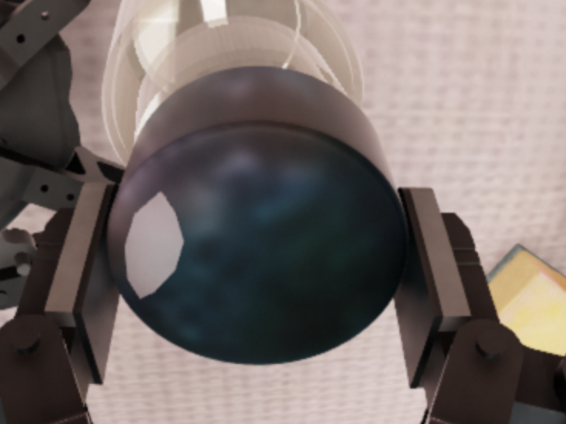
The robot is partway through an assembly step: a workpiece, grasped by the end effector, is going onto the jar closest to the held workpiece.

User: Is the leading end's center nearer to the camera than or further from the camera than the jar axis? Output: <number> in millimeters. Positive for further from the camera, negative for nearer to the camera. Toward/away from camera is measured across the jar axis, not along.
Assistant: 3.2
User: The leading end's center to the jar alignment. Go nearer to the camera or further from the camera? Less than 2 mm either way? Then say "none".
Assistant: Nearer
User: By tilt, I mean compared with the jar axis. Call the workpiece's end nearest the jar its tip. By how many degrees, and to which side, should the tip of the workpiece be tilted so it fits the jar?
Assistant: 8.0° to the left
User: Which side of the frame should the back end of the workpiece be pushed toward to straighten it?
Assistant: Right
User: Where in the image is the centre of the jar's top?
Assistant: [250, 159]
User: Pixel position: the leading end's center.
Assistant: [258, 187]
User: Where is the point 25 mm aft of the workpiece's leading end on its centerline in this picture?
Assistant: [257, 253]
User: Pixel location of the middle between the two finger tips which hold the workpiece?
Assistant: [258, 223]
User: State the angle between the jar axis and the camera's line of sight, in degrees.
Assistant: 29.4°
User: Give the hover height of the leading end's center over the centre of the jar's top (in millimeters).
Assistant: 8.3 mm
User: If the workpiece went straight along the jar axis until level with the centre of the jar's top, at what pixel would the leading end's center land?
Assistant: [253, 169]
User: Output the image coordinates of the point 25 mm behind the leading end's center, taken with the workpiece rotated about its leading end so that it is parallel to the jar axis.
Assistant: [275, 252]
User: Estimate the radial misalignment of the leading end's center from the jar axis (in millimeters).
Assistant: 3.2 mm
